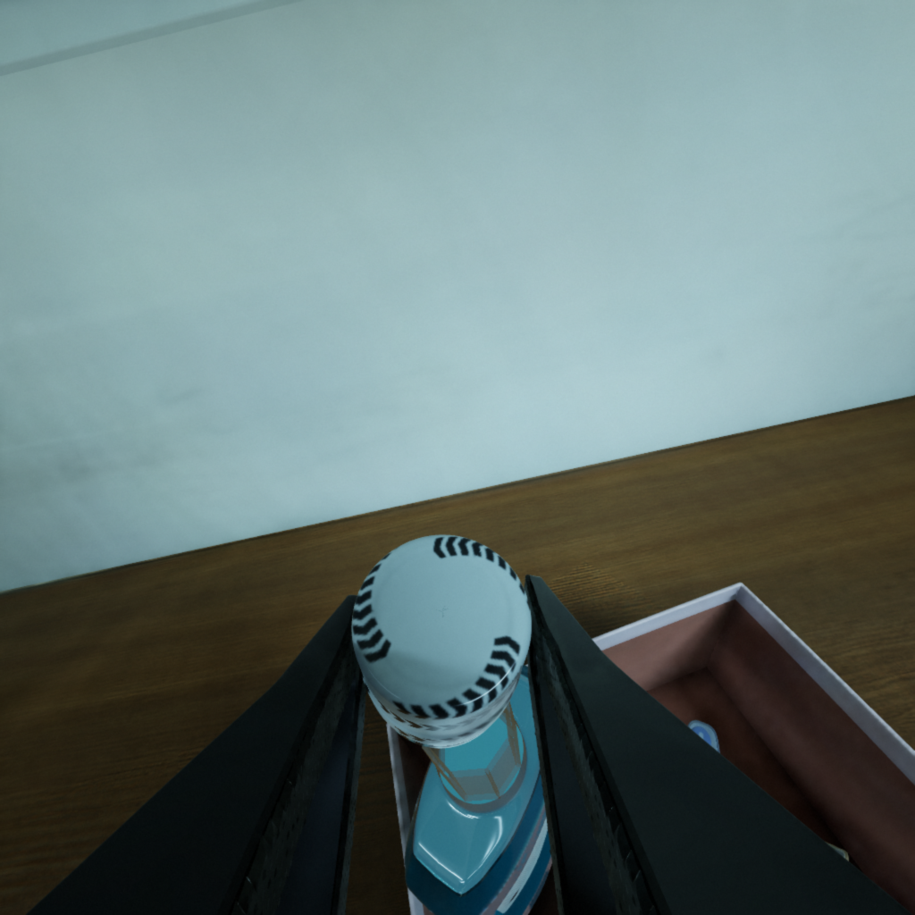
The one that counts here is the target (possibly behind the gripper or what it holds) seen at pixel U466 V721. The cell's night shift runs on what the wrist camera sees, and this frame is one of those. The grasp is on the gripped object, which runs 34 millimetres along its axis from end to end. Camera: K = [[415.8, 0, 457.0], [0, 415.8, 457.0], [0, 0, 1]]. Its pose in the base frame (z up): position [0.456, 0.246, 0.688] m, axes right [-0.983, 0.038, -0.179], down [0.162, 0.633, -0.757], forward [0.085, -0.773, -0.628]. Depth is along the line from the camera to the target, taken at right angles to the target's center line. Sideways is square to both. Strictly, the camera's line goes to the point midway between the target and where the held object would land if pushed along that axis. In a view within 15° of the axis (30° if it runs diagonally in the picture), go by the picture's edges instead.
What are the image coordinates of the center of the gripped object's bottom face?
(441, 664)

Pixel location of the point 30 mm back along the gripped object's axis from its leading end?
(442, 618)

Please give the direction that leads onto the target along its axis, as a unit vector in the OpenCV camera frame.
[0.18, 0.76, 0.63]

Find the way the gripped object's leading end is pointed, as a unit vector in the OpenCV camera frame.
[-0.03, 0.65, 0.76]

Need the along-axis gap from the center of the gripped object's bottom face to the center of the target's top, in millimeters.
31 mm

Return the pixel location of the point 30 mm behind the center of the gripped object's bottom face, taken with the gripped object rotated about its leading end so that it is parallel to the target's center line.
(409, 592)

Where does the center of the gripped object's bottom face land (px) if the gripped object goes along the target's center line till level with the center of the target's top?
(464, 713)

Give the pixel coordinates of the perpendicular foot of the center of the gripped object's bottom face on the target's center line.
(443, 673)

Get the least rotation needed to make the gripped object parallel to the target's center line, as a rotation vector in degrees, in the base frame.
[10, 12, 0]

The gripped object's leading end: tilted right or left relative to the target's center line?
left

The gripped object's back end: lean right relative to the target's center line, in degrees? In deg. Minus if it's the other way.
6

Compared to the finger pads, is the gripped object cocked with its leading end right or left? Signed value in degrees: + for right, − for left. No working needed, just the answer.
0

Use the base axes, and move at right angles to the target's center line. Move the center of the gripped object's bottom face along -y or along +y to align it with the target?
+y

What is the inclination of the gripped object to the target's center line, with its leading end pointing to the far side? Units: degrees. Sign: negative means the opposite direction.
14

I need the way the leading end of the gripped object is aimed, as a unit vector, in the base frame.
[0.20, -0.18, -0.96]

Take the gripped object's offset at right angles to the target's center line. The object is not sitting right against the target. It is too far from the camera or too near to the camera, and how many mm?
Too far from the camera, by 2 mm.

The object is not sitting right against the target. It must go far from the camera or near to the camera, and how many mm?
Near to the camera, by 2 mm.

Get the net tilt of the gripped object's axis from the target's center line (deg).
16°
